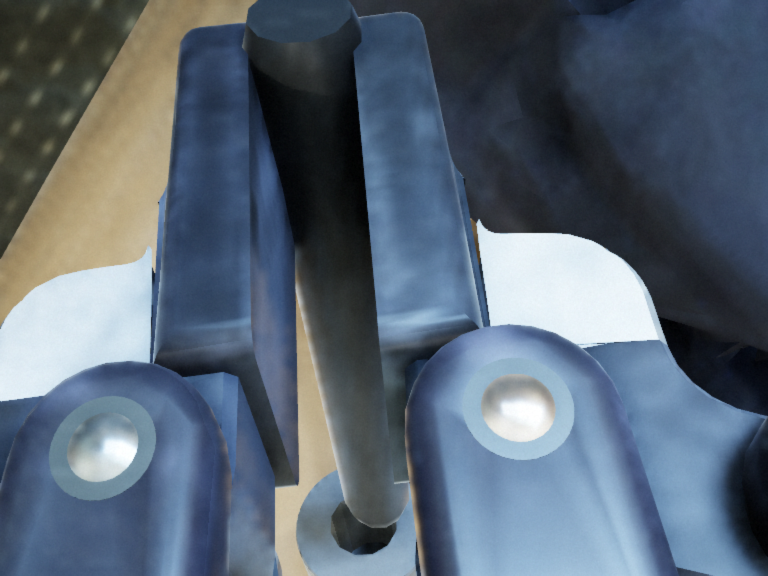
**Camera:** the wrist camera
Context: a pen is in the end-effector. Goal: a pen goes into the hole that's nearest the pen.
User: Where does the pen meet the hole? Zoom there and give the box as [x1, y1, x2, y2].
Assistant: [230, 336, 470, 576]
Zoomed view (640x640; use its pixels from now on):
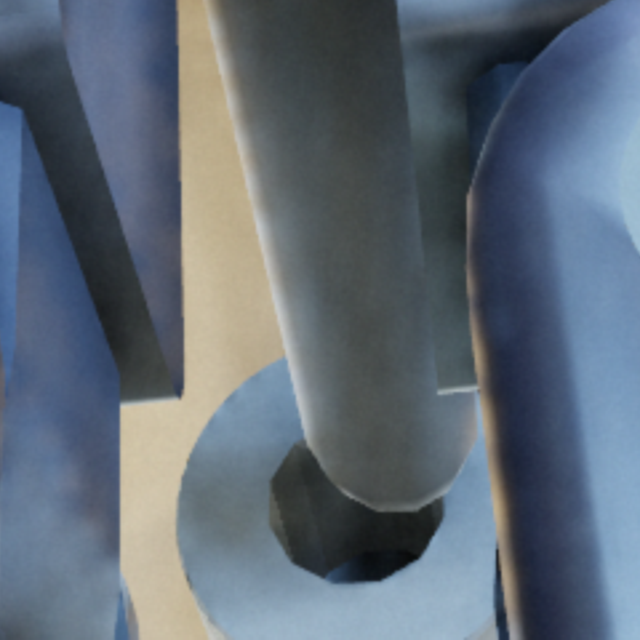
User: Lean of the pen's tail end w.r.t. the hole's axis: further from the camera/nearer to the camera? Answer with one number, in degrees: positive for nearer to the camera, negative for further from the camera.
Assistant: 1
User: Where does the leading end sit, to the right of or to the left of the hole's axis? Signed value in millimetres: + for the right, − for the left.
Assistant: 3.3
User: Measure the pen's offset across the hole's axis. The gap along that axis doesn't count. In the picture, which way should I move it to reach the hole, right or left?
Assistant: left
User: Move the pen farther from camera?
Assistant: Yes
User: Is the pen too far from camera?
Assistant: No
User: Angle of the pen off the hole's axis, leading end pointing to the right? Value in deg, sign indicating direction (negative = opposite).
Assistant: -1
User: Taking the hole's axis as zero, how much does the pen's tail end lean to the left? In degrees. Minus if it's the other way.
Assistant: -1
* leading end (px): (396, 447)
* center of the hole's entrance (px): (356, 499)
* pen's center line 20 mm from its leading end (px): (372, 293)
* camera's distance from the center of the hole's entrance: 15.4 cm
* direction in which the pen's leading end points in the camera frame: [0.07, 0.64, 0.76]
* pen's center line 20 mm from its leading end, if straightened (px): (366, 290)
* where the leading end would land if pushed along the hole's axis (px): (406, 499)
